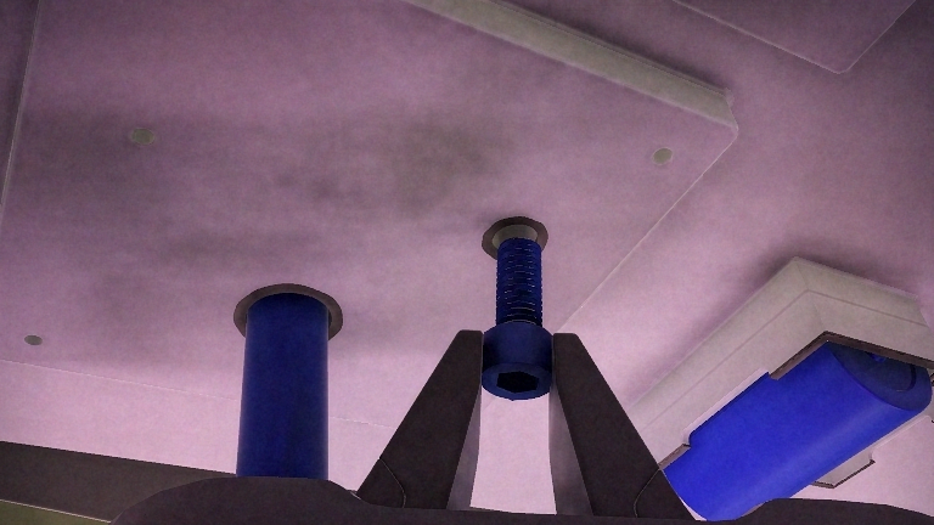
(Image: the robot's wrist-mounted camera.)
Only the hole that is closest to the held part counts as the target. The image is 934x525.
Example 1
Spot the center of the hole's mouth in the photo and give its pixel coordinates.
[515, 240]
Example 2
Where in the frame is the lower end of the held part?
[519, 249]
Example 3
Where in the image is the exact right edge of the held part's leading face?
[541, 248]
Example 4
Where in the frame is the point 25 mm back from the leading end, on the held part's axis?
[515, 364]
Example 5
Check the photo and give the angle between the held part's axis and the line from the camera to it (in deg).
51.5 deg
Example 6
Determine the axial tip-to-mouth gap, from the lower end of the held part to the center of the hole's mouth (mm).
3.9 mm
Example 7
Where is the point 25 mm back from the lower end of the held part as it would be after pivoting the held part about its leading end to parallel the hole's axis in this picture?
[539, 359]
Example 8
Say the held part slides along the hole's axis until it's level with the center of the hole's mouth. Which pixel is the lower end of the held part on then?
[516, 233]
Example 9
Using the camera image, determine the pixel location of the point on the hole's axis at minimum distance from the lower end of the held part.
[517, 255]
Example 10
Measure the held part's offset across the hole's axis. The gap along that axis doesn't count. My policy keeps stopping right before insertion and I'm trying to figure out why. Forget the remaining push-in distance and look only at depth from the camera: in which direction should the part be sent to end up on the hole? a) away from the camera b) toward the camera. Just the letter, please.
a
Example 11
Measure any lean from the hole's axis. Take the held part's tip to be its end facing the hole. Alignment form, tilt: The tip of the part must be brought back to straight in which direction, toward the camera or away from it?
The tip must be brought back 1.9° away from the camera.
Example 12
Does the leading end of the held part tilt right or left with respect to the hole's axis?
right
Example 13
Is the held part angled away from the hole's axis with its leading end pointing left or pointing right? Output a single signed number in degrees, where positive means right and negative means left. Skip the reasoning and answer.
9.6
